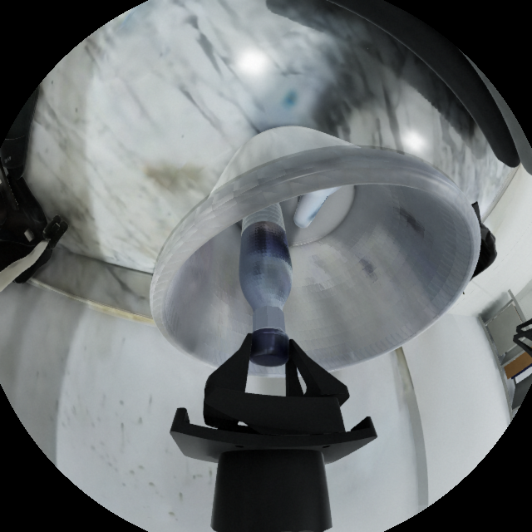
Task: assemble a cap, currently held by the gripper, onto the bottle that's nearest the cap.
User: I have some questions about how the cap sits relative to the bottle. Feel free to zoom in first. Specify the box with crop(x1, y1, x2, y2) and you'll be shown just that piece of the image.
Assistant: crop(210, 300, 310, 400)
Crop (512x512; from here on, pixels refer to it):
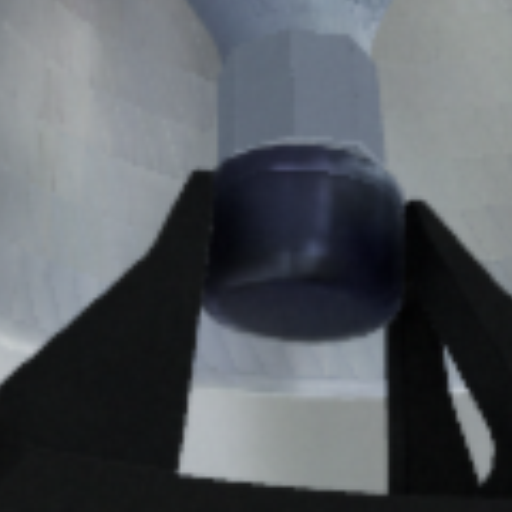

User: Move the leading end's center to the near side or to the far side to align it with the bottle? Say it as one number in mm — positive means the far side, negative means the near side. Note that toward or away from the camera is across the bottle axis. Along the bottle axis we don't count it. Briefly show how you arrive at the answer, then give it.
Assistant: Leading end at x=304, y=187, bottle at x=302, y=171
Gap along the axis ≈ 3.2 mm
Pushed straight on, it lands at x=303, y=171
Its miss has a component of 0.2 px to the far side
Scale that way ≈ 2.3 px/mm
Offset = 0.2 / 2.3 = 0.1 mm
Answer: -0.1

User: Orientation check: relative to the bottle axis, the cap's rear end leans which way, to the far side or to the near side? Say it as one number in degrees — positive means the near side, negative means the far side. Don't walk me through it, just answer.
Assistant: +7

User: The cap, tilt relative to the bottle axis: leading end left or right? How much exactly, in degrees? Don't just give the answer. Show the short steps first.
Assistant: Leading end at x=304, y=187
20 mm back along its center line: x=298, y=291
If it were straight, that would be at x=310, y=296
The difference has a component of 12.3 px left
At about 6.14 px/mm, that's 12.3 / 6.14 = 2.0 mm
Its rear end leans asin(2.0 / 20) = 6° that way, so its leading end points right
Answer: Right, 6°

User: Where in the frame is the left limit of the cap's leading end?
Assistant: x=208, y=184

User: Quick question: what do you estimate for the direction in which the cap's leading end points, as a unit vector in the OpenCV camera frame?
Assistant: [0.06, -0.64, 0.77]

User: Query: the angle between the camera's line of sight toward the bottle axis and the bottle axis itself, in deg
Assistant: 66°
